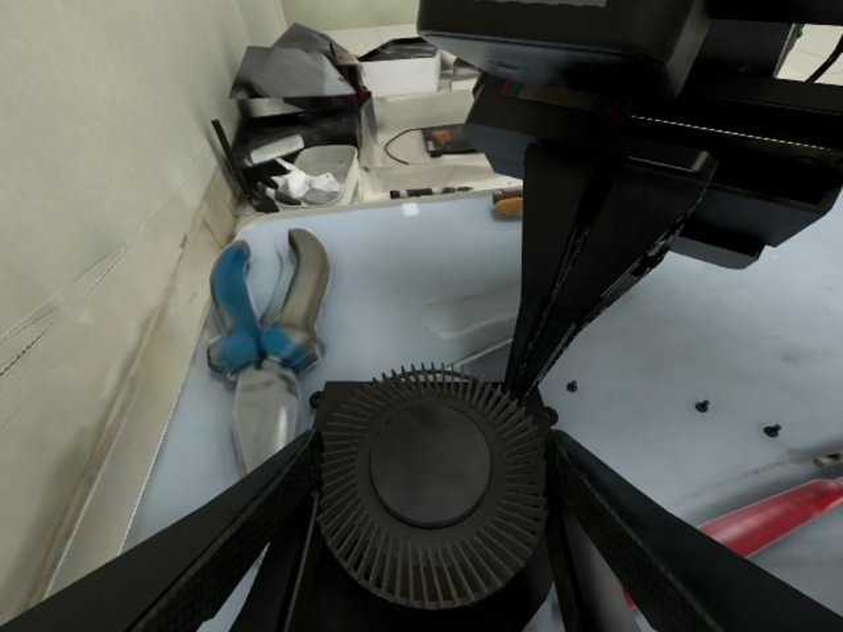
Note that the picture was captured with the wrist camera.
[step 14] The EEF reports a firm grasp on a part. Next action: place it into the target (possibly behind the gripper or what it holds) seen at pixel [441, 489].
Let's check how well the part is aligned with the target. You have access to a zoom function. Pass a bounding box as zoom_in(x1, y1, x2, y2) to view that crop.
zoom_in(180, 232, 580, 632)
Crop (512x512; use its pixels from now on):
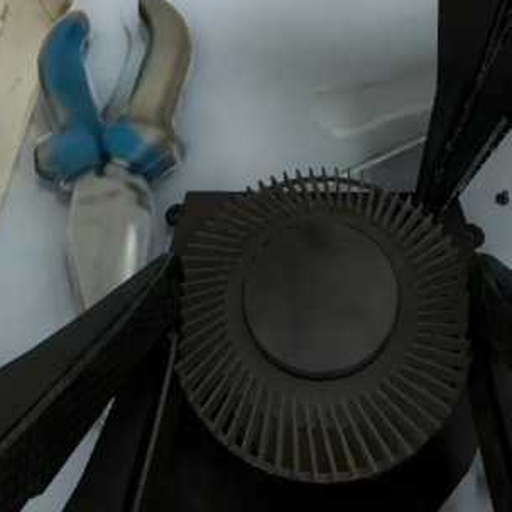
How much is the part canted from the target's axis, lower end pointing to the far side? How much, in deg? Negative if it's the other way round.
-1.7
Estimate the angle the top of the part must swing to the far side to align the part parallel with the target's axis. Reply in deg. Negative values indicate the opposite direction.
-1.7
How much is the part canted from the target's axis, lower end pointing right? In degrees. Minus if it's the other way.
-1.0
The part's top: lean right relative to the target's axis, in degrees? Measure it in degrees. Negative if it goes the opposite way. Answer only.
+1.0
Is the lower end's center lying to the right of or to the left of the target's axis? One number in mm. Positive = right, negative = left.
-2.6
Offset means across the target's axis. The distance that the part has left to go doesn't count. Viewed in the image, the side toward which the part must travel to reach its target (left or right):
Right
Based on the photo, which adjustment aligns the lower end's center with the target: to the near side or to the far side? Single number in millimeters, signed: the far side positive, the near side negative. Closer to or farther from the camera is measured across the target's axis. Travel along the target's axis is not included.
+2.8
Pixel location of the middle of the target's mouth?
[334, 329]
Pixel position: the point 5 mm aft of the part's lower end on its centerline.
[320, 289]
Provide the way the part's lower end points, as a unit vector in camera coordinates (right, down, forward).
[0.04, 0.69, 0.73]
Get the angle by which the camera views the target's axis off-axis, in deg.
17.2°
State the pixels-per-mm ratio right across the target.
4.0
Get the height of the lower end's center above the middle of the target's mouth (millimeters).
28.4 mm
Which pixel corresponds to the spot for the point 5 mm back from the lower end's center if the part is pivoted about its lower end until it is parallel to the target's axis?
[319, 289]
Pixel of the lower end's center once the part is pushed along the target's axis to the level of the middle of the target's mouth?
[325, 342]
